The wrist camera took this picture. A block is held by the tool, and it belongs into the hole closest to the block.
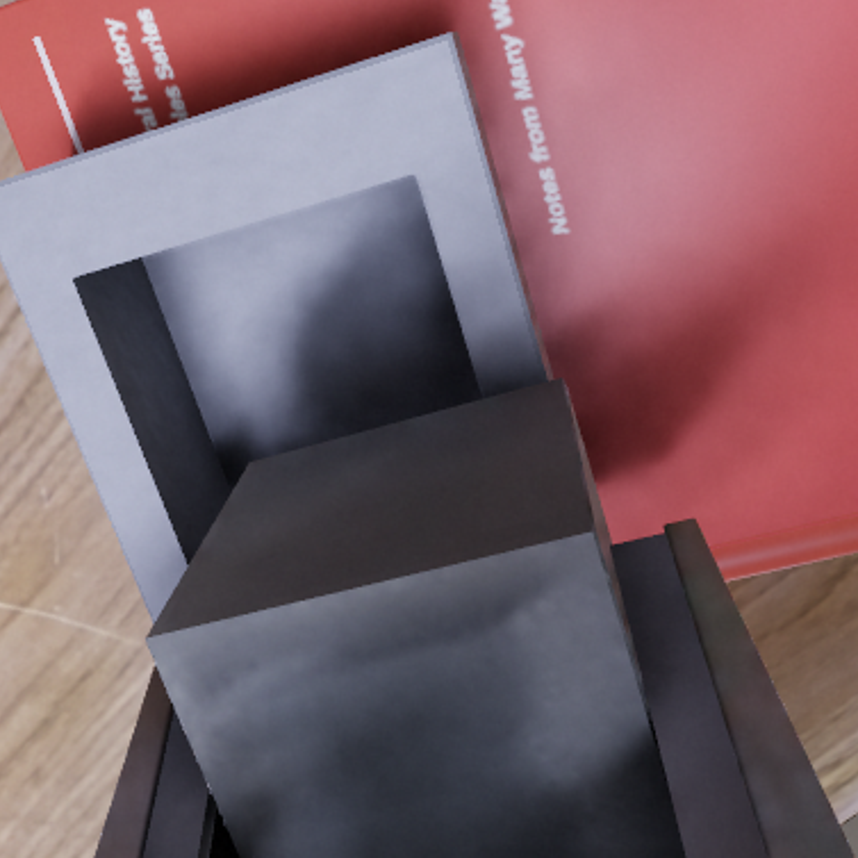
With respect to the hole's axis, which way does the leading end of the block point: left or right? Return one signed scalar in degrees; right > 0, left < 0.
1

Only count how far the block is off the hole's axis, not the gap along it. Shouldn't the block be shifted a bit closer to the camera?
Yes

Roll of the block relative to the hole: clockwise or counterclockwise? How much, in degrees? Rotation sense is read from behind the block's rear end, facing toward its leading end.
counterclockwise, 1°

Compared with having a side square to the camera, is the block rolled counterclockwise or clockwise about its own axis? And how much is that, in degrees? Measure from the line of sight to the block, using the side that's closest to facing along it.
counterclockwise, 22°

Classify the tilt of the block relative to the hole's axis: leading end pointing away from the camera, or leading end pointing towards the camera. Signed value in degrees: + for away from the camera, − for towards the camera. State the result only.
1
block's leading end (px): [449, 564]
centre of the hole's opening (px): [296, 394]
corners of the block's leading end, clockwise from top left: [247, 462], [564, 377], [648, 665], [349, 728]
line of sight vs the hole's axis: 22°
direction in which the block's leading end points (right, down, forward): [0.12, -0.30, 0.95]
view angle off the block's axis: 28°
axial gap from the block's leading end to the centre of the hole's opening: 4.5 mm
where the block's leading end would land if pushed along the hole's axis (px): [450, 552]
